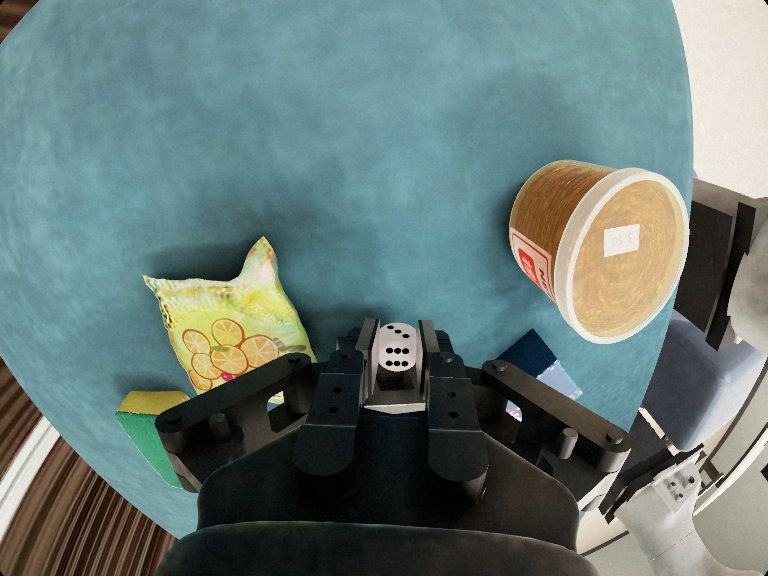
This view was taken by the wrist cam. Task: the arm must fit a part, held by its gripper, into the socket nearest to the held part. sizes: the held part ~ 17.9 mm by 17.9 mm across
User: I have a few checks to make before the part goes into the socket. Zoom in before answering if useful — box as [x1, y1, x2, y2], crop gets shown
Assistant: [350, 300, 450, 400]
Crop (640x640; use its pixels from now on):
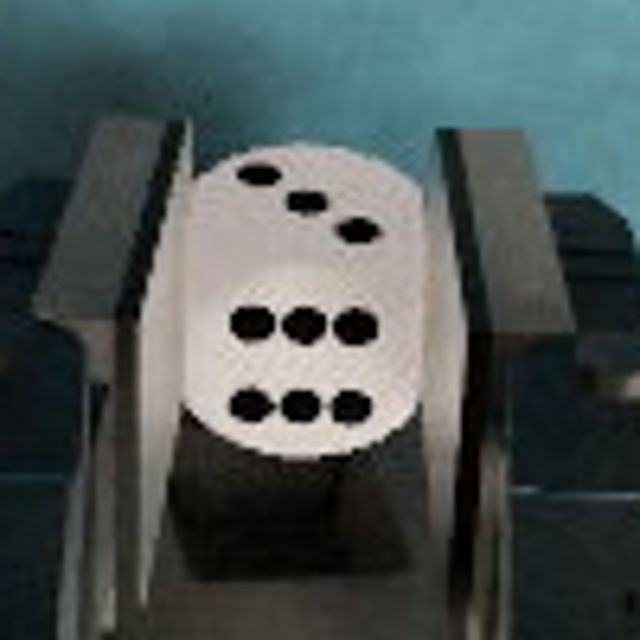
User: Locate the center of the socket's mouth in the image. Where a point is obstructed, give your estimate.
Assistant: [278, 500]
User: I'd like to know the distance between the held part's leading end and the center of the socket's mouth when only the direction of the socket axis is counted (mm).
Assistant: 10 mm
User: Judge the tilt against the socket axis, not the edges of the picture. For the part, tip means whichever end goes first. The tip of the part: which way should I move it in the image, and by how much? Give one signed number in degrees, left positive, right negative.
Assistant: 8°
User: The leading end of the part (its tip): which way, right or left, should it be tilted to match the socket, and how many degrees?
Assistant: Left, 8°
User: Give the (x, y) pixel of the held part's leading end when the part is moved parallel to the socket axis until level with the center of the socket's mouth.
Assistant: [278, 482]
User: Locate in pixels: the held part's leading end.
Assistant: [299, 389]
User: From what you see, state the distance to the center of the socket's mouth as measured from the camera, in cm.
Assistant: 17.3 cm
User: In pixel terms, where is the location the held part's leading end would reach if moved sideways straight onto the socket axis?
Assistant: [299, 407]
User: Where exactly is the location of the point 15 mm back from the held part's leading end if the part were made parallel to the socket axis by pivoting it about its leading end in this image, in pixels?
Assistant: [333, 236]
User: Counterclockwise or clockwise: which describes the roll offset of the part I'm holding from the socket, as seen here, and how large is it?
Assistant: Clockwise, 14°.
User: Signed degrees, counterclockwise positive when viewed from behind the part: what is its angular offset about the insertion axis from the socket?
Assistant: -14
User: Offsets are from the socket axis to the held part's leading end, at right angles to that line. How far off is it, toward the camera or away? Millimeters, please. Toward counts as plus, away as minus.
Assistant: -2 mm
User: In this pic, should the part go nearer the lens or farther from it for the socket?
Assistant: Nearer
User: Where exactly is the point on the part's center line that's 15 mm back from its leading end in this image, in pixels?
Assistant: [306, 233]
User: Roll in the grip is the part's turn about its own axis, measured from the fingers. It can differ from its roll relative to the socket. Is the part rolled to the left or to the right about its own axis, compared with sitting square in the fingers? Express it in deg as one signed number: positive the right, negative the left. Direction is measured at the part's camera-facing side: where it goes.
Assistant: 1
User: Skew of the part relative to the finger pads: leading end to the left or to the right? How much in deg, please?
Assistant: 0 degrees
